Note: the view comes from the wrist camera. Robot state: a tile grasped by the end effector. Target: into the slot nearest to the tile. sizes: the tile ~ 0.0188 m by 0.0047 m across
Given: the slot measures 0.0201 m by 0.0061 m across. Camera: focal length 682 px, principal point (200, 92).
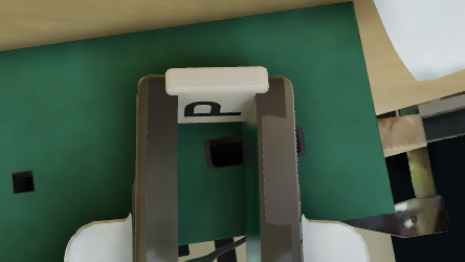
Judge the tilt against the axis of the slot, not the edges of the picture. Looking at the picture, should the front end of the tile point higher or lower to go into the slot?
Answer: higher
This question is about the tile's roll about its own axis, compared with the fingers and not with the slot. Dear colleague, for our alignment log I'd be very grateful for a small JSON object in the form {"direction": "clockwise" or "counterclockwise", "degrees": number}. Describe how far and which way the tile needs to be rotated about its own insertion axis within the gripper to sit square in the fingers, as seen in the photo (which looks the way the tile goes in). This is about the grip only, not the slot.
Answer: {"direction": "clockwise", "degrees": 2}
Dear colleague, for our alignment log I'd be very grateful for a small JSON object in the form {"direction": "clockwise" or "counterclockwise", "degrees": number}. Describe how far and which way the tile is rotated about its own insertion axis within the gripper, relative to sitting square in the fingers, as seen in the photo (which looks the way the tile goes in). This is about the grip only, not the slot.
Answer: {"direction": "counterclockwise", "degrees": 2}
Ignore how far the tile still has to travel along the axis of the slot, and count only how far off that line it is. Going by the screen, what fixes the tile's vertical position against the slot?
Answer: Bring it lower
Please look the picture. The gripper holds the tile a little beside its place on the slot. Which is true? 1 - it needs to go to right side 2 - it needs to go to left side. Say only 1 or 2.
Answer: 1
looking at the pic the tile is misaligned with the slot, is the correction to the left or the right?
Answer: to the right
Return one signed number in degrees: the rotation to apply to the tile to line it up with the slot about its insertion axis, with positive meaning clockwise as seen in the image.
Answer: -6
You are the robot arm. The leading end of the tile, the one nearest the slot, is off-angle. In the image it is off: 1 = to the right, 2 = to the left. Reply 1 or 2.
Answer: 2
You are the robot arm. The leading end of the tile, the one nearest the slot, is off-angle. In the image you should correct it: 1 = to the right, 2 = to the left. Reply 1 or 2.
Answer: 1
